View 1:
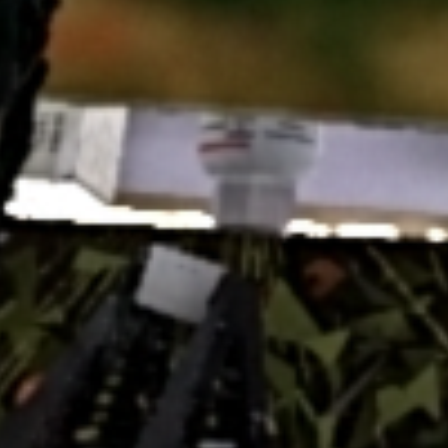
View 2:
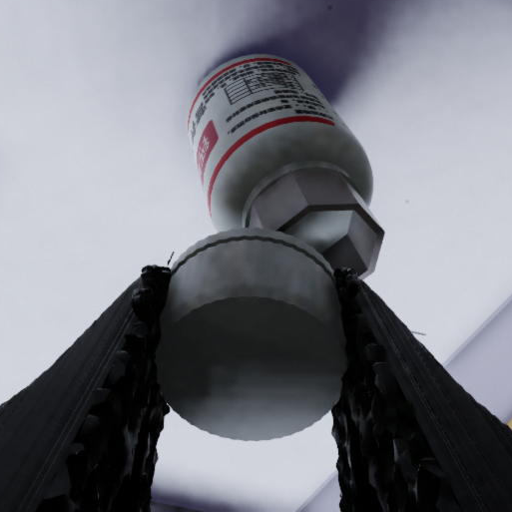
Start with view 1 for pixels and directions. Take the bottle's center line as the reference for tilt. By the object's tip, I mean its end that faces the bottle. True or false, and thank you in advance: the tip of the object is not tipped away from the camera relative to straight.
True

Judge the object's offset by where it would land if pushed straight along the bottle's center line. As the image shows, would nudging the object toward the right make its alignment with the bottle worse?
No

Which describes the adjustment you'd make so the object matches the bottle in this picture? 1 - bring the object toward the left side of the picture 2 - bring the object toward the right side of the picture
2

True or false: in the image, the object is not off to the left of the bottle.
False

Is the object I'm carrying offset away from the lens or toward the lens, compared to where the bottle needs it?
It's offset away from the lens.

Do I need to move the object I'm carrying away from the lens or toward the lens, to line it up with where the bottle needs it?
I need to move it toward the lens.

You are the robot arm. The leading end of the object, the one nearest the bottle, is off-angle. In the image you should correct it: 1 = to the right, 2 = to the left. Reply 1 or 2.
2

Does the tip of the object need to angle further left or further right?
Further left
